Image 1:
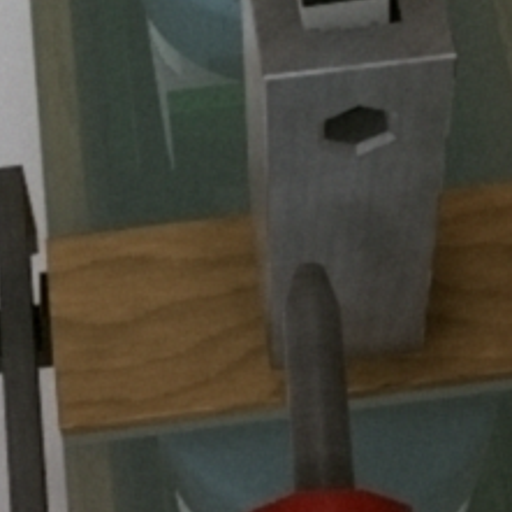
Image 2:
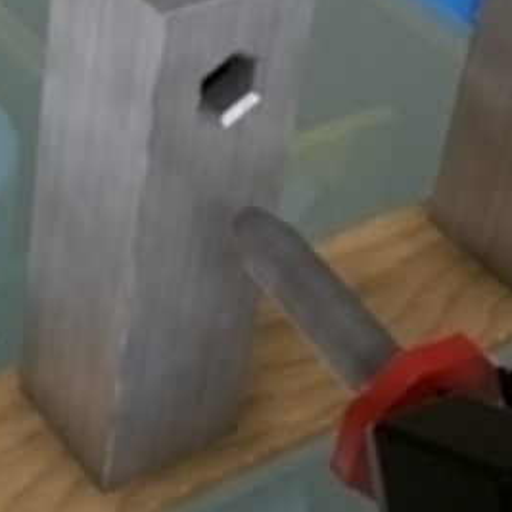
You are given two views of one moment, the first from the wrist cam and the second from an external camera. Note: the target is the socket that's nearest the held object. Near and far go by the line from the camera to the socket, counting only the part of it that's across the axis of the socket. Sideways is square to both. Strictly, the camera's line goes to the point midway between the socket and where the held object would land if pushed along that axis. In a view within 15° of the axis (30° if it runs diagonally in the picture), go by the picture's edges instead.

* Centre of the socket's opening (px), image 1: (357, 130)
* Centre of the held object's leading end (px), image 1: (308, 268)
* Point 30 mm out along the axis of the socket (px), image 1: (407, 390)
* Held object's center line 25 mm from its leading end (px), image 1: (325, 500)
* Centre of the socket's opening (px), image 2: (230, 89)
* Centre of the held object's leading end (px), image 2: (244, 217)
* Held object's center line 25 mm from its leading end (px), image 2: (396, 392)
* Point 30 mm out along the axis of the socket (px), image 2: (424, 260)
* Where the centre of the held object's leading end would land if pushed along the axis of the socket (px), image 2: (169, 145)
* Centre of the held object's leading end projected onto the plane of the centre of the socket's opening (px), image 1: (291, 162)
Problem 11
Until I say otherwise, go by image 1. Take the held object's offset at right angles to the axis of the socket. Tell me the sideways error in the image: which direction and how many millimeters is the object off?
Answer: Left, 7.6 mm
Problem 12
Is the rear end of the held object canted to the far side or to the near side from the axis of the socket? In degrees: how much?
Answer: 0°
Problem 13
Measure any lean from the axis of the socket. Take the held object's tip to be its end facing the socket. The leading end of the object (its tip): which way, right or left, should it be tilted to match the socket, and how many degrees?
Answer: Left, 5°
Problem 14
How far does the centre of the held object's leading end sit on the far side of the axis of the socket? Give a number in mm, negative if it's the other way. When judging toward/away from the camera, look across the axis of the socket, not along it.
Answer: 4.1
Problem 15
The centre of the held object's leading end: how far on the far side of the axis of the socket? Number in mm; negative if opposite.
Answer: 4.1
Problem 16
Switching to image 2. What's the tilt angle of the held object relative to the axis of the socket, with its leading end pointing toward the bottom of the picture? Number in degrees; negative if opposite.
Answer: -4
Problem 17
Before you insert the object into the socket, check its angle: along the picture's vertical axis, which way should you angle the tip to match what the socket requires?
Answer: Down
